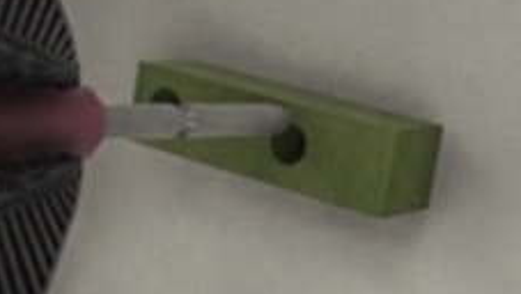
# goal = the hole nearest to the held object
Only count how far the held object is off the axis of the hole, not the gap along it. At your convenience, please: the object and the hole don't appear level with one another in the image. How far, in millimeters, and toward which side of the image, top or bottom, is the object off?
Toward the top, 5.0 mm
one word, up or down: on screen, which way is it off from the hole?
up
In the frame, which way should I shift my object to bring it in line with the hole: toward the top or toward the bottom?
bottom
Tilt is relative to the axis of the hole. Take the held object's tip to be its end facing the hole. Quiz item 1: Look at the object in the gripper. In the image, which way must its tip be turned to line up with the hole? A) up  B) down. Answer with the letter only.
A
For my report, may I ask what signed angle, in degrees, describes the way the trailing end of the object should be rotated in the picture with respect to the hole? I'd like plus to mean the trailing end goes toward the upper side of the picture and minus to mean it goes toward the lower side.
-2°
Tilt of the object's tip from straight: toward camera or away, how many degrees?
Toward, 3°
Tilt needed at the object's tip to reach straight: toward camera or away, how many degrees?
Away, 3°
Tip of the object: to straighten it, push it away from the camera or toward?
Away
